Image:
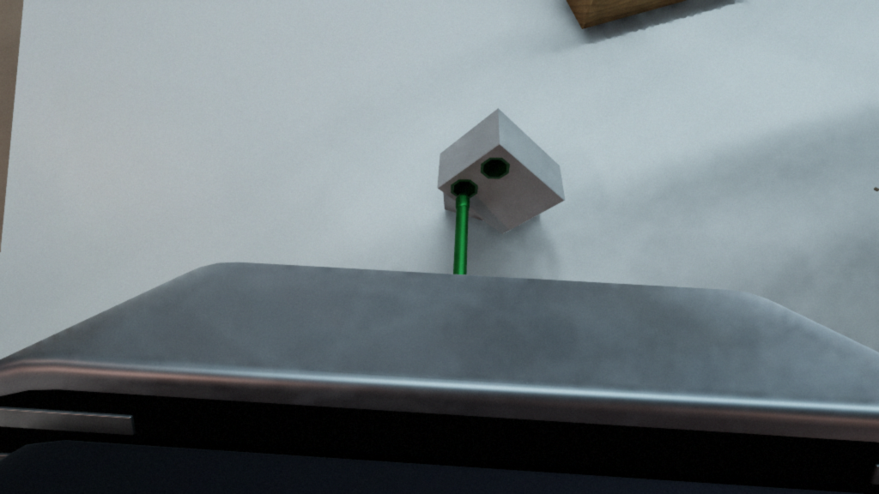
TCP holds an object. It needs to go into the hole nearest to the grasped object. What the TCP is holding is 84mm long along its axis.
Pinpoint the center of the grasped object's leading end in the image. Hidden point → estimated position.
(463, 193)
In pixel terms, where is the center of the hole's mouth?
(464, 189)
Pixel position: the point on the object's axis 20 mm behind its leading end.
(461, 231)
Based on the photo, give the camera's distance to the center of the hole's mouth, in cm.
18.8 cm
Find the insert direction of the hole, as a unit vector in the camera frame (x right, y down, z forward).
[0.06, -0.80, 0.60]
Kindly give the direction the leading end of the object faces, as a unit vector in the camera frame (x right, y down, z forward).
[0.06, -0.85, 0.53]
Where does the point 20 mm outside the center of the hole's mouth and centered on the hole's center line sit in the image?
(463, 224)
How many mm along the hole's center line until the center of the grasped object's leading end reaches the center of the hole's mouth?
1.3 mm
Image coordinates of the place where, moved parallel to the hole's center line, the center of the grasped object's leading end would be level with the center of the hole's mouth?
(463, 191)
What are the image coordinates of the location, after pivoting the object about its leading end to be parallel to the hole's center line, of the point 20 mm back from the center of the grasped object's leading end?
(461, 229)
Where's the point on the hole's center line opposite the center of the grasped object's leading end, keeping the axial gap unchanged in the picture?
(464, 191)
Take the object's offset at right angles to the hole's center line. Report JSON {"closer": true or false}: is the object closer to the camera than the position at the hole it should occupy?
{"closer": false}
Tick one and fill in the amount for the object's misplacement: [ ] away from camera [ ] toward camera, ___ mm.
Away from camera, 1.6 mm
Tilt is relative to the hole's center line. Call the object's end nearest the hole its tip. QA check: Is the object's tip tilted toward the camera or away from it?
The tip is tilted 5° toward the camera.
